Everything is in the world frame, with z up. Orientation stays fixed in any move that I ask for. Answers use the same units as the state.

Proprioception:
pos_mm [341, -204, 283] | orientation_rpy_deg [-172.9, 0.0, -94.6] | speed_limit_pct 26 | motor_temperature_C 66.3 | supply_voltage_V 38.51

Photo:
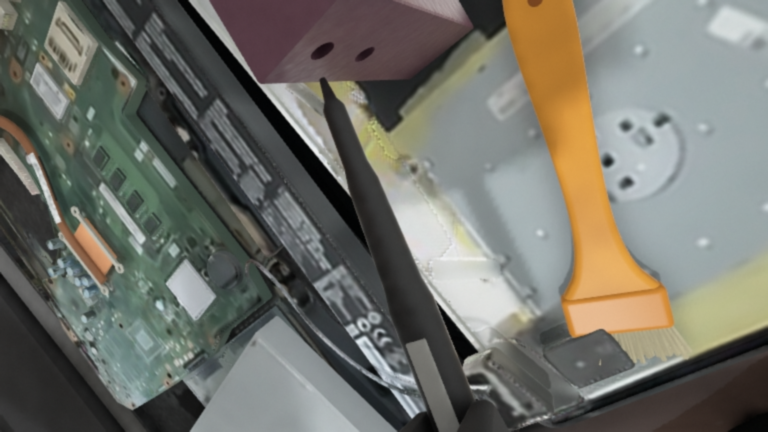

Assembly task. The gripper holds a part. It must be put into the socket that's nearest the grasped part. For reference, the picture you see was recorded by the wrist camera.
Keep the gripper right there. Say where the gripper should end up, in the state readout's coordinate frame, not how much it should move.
[341, -204, 283]
